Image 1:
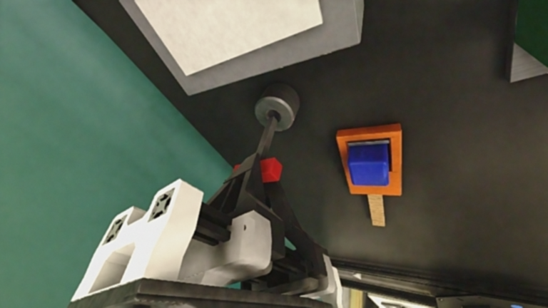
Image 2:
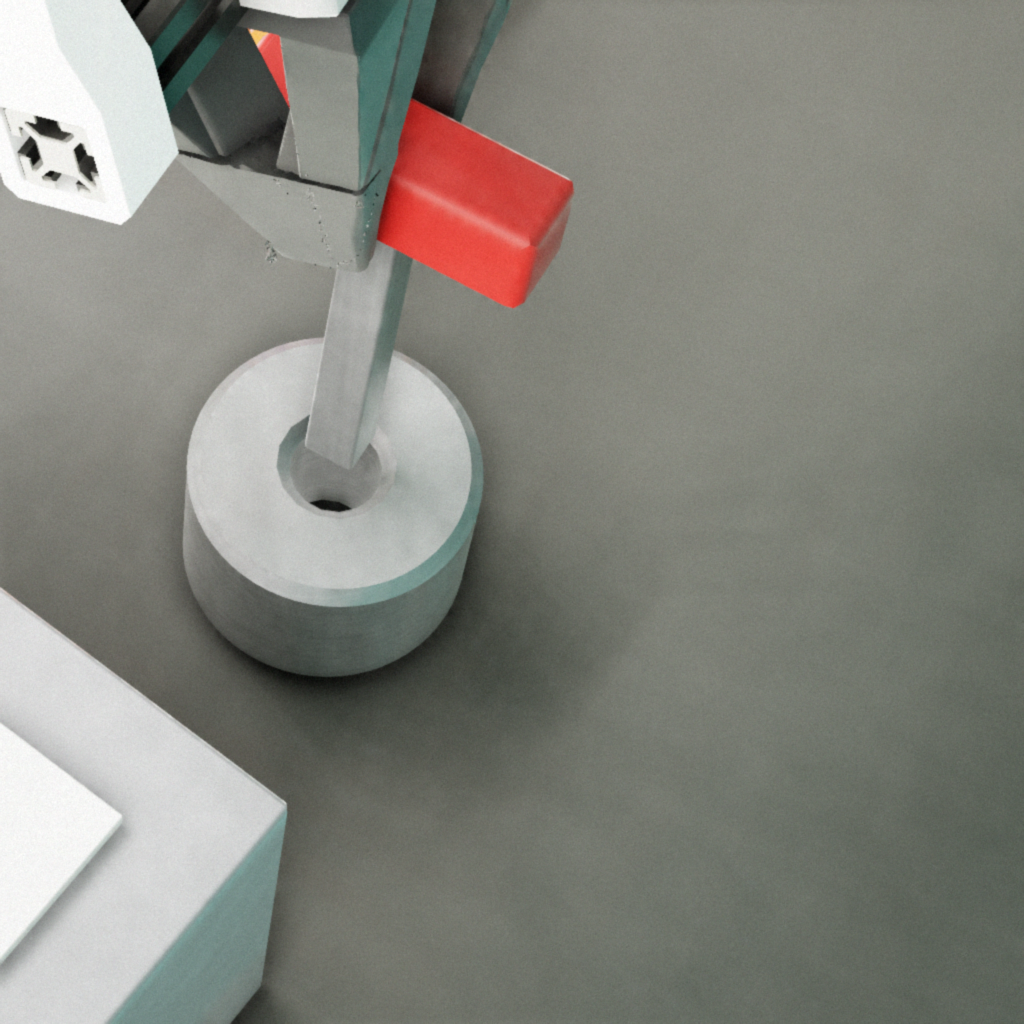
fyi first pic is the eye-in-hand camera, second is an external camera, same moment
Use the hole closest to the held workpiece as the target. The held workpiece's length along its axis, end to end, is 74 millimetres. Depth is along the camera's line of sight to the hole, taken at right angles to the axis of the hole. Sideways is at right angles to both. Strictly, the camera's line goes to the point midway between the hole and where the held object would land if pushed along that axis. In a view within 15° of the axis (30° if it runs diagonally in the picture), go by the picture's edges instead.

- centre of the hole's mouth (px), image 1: (273, 116)
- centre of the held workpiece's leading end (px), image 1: (273, 119)
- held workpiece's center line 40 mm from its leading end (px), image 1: (263, 149)
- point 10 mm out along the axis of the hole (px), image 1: (270, 121)
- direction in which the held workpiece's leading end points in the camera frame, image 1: [0.22, -0.79, 0.57]
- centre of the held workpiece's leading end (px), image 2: (339, 441)
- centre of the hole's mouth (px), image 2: (336, 464)
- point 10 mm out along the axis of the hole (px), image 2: (341, 435)
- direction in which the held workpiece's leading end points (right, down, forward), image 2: [-0.15, 0.52, 0.84]
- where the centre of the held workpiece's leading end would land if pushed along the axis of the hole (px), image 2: (337, 454)
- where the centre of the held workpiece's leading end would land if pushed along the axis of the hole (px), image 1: (274, 117)

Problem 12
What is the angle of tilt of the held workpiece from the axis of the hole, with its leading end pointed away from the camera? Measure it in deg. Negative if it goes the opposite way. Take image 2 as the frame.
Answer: -7.5

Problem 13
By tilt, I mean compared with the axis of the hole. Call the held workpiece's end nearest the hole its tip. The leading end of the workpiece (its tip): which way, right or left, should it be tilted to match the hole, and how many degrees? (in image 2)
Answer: Right, 1.5°

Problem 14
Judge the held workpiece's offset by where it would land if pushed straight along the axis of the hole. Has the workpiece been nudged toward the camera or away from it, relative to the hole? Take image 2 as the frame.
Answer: Away from it

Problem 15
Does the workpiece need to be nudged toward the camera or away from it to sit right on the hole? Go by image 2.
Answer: Toward it

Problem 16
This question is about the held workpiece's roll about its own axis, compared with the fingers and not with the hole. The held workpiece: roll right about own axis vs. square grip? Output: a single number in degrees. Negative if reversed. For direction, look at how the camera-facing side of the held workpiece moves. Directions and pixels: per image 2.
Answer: -0.9

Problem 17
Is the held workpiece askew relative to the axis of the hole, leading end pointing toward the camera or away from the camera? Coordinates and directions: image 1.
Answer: toward

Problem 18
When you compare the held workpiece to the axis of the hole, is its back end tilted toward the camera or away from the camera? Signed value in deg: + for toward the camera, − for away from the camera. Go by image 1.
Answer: -3.3
